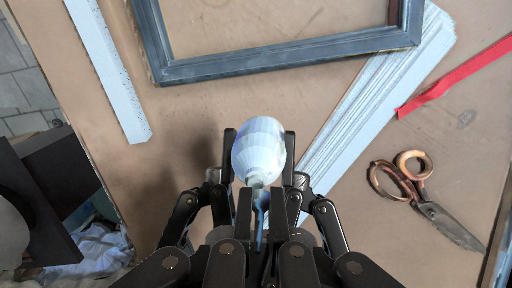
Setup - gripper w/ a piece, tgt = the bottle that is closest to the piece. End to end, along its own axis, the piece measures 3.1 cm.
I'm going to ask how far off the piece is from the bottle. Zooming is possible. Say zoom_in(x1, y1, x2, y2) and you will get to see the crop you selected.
zoom_in(190, 140, 310, 260)
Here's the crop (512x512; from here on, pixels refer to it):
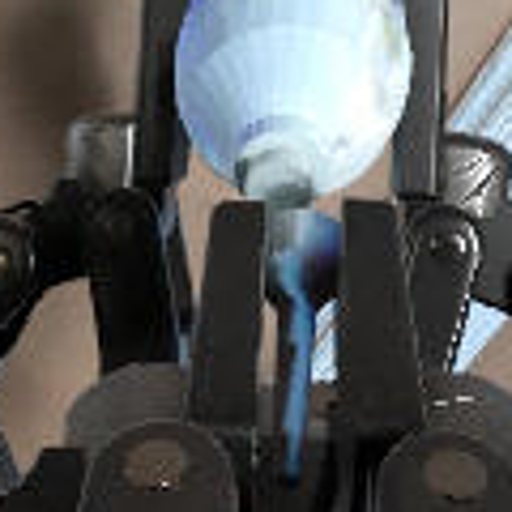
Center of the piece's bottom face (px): [300, 244]
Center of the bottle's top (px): [279, 190]
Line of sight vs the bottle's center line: 34 degrees
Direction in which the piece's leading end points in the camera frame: [0.07, -0.58, 0.81]
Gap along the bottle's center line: 6.9 mm
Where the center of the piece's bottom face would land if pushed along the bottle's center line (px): [303, 213]
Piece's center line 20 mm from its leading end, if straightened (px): [292, 356]

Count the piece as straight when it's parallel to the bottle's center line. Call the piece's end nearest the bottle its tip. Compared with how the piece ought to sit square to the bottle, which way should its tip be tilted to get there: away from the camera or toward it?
Away from the camera

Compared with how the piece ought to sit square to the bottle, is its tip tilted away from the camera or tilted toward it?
Toward it

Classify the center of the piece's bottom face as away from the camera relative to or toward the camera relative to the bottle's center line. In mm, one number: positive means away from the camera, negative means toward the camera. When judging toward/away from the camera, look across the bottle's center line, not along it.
3.1

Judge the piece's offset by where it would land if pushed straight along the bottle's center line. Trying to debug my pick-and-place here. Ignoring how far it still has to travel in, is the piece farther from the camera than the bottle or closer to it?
Farther

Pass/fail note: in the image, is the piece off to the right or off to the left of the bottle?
Off to the right
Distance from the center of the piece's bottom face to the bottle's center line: 4.6 mm
